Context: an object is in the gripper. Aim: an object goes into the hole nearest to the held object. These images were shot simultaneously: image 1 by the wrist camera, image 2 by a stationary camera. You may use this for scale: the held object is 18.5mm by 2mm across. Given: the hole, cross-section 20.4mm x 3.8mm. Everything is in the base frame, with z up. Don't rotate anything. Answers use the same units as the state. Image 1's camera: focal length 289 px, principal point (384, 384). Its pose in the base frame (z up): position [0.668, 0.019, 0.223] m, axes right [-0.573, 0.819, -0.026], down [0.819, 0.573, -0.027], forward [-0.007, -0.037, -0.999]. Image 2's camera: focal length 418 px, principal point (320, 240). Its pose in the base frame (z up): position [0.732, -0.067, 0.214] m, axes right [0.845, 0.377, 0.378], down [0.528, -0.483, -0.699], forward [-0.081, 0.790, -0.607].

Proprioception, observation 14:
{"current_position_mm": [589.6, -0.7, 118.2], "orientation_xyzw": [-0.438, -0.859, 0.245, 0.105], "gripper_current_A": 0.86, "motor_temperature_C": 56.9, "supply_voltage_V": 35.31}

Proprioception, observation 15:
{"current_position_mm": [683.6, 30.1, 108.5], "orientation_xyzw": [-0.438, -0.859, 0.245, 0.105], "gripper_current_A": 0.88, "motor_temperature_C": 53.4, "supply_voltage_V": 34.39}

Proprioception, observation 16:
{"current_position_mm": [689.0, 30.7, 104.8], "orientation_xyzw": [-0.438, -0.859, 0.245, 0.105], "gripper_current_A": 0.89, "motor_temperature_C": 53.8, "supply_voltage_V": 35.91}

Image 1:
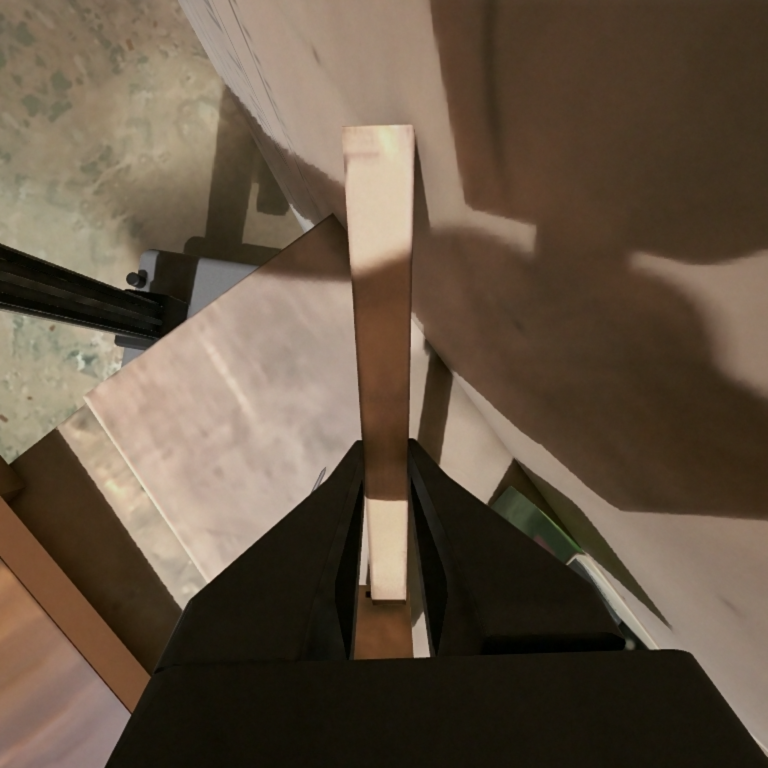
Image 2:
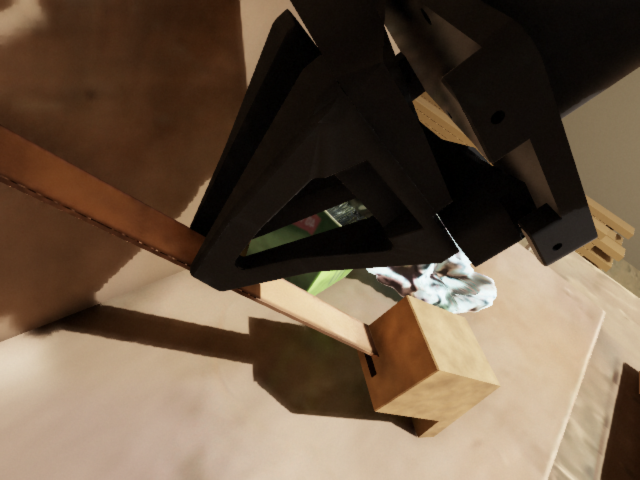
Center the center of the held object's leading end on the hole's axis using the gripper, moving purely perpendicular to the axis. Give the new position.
[689.4, 26.3, 97.1]
